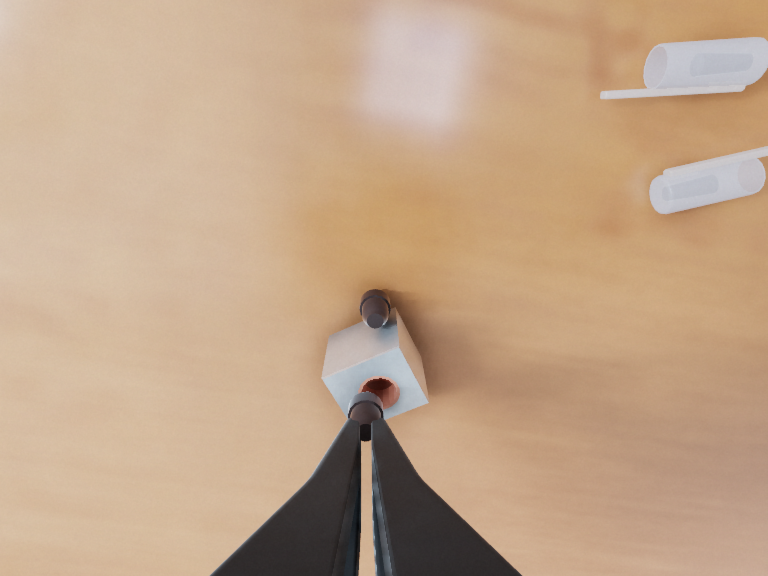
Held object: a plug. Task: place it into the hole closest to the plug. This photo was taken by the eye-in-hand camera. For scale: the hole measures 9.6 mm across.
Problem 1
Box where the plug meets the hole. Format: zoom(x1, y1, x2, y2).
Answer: zoom(310, 370, 410, 470)
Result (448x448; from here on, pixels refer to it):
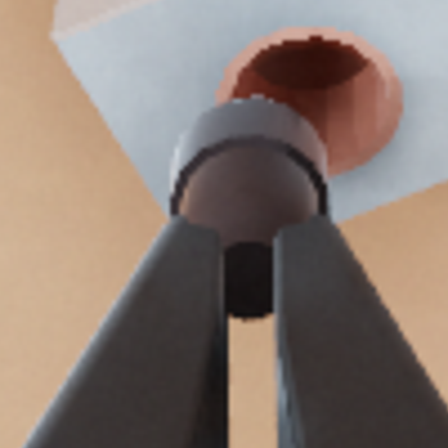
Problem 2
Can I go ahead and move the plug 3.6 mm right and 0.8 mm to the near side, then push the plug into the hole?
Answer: Not yet. Swing the plug's tail end 9° to the far side, pivoting on its leading end. Then make that move, and slide it straight in.
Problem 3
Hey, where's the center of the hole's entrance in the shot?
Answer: (310,103)
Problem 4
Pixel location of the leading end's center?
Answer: (250,158)
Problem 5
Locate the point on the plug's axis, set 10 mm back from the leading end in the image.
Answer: (249,250)
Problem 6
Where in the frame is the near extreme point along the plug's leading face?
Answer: (250,87)
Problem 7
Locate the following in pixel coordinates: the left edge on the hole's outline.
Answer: (229,104)
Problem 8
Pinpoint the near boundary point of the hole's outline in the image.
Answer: (310,36)
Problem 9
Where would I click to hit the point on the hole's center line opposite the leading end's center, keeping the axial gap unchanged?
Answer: (310,147)
